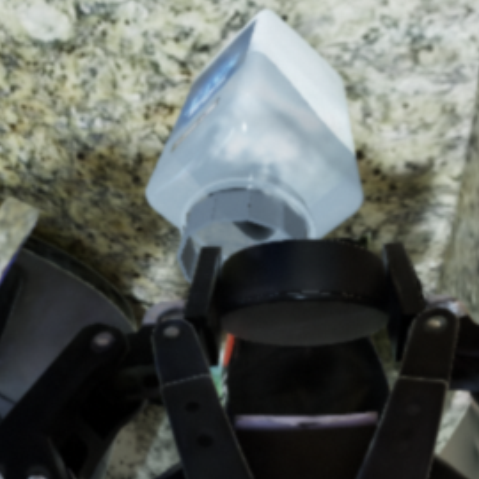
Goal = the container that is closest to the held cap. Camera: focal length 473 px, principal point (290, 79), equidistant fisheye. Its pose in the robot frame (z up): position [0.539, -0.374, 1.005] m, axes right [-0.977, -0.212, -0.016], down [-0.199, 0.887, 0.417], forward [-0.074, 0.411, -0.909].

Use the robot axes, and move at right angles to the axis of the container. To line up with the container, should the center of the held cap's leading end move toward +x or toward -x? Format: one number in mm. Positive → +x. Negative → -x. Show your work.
Move to the right ≈ -21.3 mm, along [-0.99, -0.15, 0.00]
Move away from the viewer ≈ 11.6 mm, along [-0.15, 0.99, 0.00]
x: -21.3 × -0.99 + 11.6 × -0.15 = 19.3 mm
Final answer: 19.3
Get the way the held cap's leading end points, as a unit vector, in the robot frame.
[0.09, -0.32, -0.94]
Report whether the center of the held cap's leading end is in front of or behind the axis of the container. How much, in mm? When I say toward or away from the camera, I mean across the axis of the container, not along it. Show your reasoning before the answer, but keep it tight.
Leading end at (303, 273), container at (243, 266)
Gap along the axis ≈ 12.2 mm
Pushed straight on, it lands at (303, 248)
Its miss has a component of 21.6 px toward the viewer
Scale that way ≈ 1.87 px/mm
Offset = 21.6 / 1.87 = 11.6 mm
Final answer: In front, 11.6 mm
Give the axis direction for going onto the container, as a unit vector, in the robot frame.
[0.00, 0.00, -1.00]
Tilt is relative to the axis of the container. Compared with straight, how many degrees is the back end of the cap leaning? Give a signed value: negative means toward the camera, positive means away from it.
+19°
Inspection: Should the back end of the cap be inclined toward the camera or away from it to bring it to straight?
The back end should be inclined 19° toward the camera.
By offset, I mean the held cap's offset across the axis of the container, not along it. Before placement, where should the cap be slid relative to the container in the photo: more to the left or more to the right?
It should be slid more to the left.
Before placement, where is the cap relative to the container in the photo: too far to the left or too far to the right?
It's too far to the right.
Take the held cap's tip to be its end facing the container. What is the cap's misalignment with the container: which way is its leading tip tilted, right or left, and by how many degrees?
Left, 2 degrees
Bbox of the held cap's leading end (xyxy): [220, 237, 384, 300]
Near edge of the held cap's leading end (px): (312, 237)
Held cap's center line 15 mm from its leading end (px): (304, 315)
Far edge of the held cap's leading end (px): (296, 300)
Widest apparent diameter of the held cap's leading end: 164 px
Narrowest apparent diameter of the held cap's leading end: 62 px
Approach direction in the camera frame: [0.02, -0.42, 0.91]
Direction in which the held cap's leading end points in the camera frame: [0.00, -0.70, 0.72]
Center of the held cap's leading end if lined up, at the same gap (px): (239, 291)
